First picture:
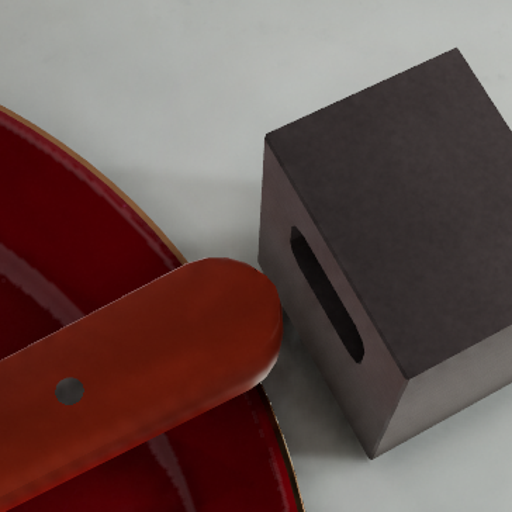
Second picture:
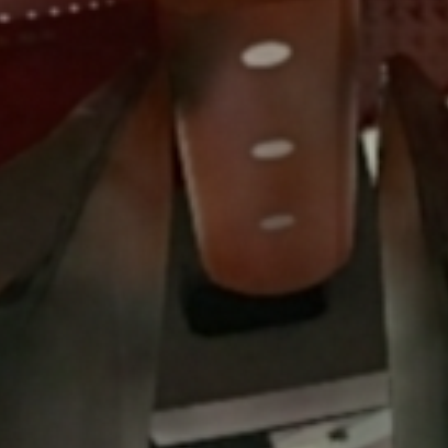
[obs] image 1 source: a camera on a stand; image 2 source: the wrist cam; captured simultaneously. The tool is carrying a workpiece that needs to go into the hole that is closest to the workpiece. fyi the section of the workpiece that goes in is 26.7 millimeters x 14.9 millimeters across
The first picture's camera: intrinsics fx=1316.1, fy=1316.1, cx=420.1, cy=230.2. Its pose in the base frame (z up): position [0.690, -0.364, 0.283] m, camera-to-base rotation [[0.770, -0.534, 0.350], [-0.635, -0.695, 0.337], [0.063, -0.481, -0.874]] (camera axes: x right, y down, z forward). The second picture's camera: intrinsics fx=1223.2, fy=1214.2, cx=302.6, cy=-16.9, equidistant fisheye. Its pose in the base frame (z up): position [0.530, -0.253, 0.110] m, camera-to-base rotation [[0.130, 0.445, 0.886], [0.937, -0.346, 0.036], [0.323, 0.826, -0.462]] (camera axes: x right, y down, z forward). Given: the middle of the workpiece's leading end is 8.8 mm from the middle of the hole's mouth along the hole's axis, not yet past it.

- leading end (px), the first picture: (274, 298)
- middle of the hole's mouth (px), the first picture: (326, 295)
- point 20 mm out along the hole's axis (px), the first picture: (235, 341)
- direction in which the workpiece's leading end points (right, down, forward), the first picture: [0.85, -0.44, 0.30]
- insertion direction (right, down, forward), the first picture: [0.85, -0.43, 0.30]
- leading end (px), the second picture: (276, 255)
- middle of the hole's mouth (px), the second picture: (253, 286)
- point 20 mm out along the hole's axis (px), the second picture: (250, 257)
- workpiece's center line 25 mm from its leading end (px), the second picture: (273, 213)
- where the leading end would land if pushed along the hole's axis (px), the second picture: (276, 268)
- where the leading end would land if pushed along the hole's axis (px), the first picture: (313, 278)
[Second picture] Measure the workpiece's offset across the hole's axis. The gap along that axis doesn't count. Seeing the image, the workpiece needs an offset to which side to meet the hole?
The left
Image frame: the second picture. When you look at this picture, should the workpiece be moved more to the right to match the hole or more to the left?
left
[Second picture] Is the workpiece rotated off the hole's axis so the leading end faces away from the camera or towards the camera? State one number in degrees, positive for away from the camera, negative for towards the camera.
0
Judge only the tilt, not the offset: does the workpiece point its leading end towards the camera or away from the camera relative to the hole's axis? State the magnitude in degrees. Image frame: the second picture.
0°
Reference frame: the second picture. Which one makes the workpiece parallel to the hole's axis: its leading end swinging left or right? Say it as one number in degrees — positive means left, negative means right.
1
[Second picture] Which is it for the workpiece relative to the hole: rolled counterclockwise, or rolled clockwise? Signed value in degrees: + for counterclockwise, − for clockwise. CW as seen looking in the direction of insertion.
-2
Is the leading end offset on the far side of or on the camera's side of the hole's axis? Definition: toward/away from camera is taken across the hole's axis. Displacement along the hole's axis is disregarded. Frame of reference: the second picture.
far side
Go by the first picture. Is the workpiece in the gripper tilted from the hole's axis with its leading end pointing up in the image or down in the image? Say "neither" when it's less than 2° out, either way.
neither
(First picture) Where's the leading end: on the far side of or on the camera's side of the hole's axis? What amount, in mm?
4.1 mm to the far side
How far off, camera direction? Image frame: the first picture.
4.1 mm too far from the camera.
